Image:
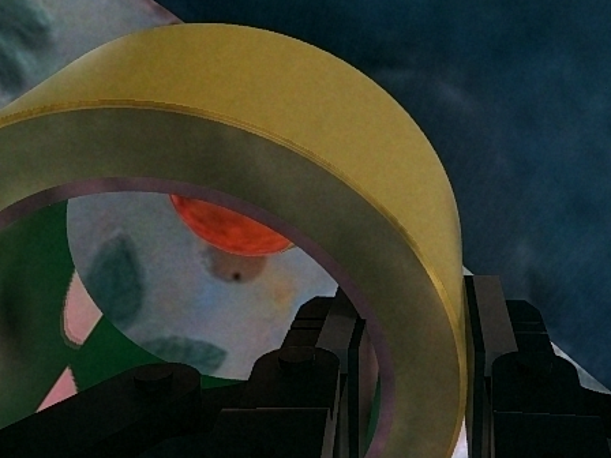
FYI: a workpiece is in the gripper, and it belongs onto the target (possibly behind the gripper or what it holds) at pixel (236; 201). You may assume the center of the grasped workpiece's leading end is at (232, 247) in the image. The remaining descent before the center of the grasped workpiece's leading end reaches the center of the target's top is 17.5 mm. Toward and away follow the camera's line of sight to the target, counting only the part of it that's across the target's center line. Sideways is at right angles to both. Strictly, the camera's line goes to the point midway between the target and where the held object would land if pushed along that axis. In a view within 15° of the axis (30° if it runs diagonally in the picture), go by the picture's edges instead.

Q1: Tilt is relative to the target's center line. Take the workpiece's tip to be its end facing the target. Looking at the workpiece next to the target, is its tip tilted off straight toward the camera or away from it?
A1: Its tip is tilted off toward the camera.
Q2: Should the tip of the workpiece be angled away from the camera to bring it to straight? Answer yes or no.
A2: yes
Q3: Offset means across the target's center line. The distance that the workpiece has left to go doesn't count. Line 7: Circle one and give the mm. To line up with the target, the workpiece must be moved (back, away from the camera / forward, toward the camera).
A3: Forward, toward the camera, 2 mm
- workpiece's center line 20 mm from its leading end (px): (208, 297)
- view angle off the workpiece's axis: 33°
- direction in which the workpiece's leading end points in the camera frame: [0.01, -0.39, 0.92]
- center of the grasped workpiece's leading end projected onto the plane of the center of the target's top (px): (249, 215)
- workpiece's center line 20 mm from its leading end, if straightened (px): (208, 293)
